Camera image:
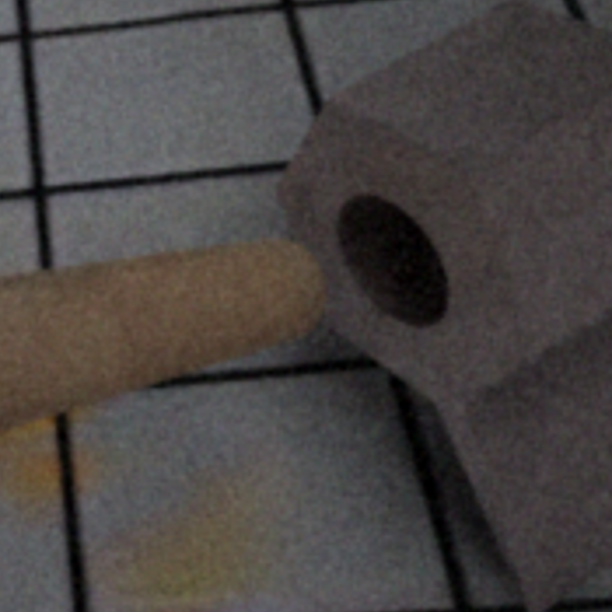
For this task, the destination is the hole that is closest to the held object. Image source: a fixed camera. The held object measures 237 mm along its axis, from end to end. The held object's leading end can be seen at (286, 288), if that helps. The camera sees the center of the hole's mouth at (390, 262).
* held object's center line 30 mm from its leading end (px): (92, 331)
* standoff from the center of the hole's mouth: 14 mm
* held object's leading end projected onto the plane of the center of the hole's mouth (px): (387, 230)
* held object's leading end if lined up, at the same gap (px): (291, 320)
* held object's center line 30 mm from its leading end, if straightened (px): (59, 419)

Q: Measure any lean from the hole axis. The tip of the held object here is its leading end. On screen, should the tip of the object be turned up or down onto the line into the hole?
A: up

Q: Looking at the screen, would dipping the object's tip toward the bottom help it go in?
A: No

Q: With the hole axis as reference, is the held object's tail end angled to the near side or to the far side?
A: near side

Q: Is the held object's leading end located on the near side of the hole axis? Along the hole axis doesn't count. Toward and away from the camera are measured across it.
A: yes

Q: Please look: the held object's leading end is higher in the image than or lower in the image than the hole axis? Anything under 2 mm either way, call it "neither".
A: higher

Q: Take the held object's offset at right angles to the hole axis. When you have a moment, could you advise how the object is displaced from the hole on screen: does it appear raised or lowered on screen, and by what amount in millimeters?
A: Raised, 3 mm
